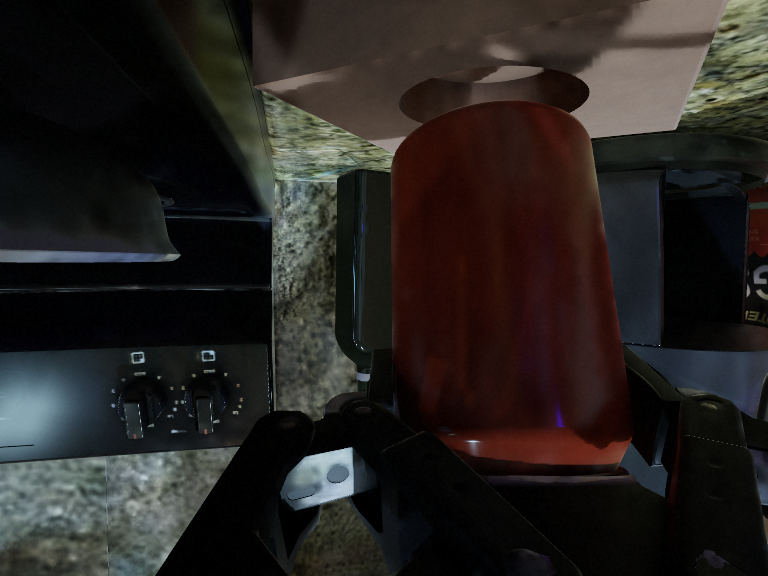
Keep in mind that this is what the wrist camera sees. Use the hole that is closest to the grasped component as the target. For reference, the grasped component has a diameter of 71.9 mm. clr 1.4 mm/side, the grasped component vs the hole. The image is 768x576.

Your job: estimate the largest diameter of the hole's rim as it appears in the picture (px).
190
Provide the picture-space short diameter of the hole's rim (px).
63
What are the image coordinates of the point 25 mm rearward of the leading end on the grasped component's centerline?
(490, 219)
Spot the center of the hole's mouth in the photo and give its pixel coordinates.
(489, 104)
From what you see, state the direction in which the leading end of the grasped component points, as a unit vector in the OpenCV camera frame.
[0.00, -0.96, 0.28]
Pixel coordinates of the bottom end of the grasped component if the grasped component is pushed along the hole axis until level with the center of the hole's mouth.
(488, 88)
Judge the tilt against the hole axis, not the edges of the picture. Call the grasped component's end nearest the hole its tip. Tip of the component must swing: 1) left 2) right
2
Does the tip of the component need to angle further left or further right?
Further right
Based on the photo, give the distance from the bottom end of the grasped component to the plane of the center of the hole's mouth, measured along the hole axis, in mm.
25.6
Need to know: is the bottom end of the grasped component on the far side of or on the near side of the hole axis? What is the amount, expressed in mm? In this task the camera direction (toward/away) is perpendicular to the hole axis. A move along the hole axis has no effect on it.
17.7 mm to the near side
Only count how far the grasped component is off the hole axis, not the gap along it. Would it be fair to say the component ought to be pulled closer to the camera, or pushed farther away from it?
pushed
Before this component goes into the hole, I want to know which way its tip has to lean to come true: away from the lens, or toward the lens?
Toward the lens
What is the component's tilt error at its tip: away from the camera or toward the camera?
The tip is off by 19.1° away from the camera.
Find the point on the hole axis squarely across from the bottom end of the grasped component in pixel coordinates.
(487, 167)
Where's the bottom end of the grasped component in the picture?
(485, 158)
